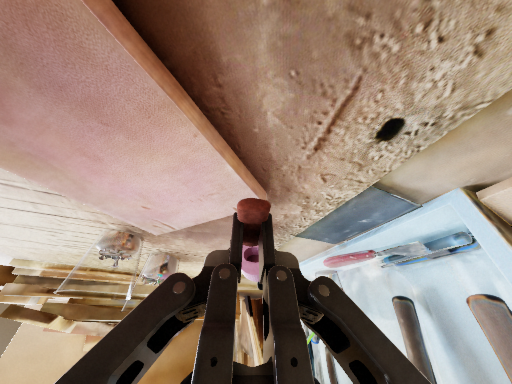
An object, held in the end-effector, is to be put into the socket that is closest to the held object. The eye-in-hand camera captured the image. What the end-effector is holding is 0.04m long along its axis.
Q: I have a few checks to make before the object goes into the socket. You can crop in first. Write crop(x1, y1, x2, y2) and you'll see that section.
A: crop(190, 180, 320, 310)
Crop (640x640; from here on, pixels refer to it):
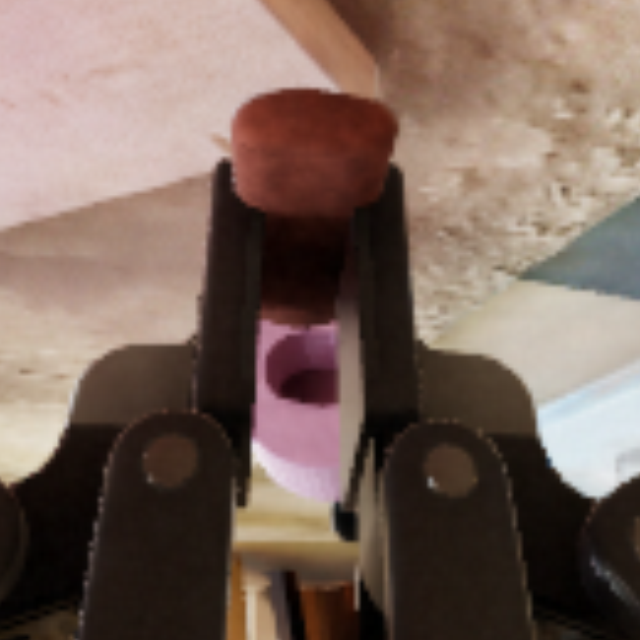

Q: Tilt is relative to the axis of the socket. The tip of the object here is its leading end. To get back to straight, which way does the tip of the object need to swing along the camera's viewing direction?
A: Away from the camera

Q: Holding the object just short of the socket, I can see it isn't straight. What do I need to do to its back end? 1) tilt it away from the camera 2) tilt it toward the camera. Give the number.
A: 2

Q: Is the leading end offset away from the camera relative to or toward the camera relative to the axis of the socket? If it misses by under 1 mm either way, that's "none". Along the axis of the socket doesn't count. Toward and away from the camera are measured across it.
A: toward

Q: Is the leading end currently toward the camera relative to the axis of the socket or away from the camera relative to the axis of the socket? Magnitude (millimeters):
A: toward, 8 mm

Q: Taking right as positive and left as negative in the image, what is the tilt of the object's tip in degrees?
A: -10°
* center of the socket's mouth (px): [320, 367]
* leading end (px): [296, 294]
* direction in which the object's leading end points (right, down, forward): [-0.08, 0.70, 0.71]
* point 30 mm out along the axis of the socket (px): [309, 313]
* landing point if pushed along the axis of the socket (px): [322, 408]
